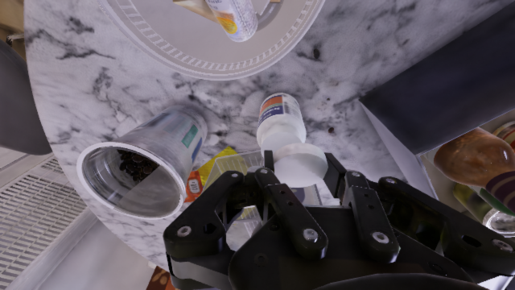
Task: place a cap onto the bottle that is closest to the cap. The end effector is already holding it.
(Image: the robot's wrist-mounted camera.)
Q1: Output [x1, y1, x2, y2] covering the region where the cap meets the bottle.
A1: [230, 70, 360, 200]
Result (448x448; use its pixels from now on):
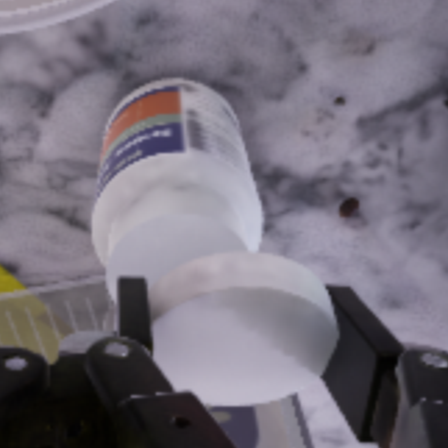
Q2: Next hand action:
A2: Swing the cap's rear end 12° toward the viewer, pivoting on its leading end. Shift the cap 12.6 mm to the left and 0.7 mm away from the viewer. Then push it straight on.
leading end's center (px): (232, 318)
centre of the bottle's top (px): (179, 277)
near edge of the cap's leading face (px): (227, 251)
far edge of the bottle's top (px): (186, 334)
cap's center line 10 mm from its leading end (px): (236, 350)
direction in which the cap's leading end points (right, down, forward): [0.05, -0.71, 0.70]
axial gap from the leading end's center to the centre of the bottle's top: 20.5 mm
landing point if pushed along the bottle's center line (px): (225, 270)
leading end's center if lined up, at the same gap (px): (181, 324)
